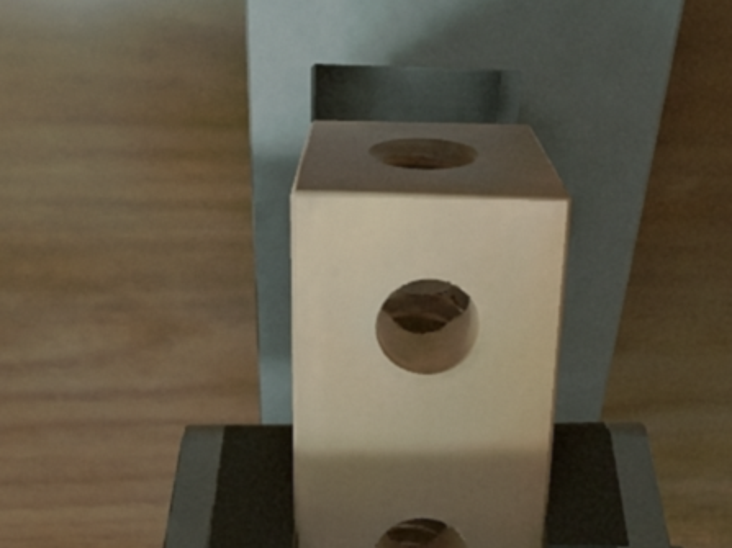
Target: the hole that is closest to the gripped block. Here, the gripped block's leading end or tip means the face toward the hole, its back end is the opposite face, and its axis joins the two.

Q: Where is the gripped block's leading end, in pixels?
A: [415, 328]

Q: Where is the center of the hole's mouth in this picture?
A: [407, 246]

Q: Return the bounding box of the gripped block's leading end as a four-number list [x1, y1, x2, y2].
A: [310, 119, 531, 511]

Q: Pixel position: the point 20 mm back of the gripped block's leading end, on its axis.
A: [420, 401]

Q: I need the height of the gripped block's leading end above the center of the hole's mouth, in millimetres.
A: 17.7 mm

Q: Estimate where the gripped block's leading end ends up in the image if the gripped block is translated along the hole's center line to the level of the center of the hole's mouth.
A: [409, 256]

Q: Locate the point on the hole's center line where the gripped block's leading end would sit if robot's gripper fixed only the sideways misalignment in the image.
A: [413, 317]

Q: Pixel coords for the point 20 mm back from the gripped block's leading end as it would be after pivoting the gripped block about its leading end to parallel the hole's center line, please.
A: [423, 431]

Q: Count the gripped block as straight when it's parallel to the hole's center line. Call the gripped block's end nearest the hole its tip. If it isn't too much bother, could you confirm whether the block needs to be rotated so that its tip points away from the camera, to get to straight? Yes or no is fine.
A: No

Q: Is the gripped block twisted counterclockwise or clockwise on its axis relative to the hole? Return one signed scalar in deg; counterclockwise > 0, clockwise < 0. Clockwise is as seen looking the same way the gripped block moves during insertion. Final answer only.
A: 1

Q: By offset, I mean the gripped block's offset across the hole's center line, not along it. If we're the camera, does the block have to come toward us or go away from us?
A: toward us

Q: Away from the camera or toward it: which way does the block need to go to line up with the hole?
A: toward
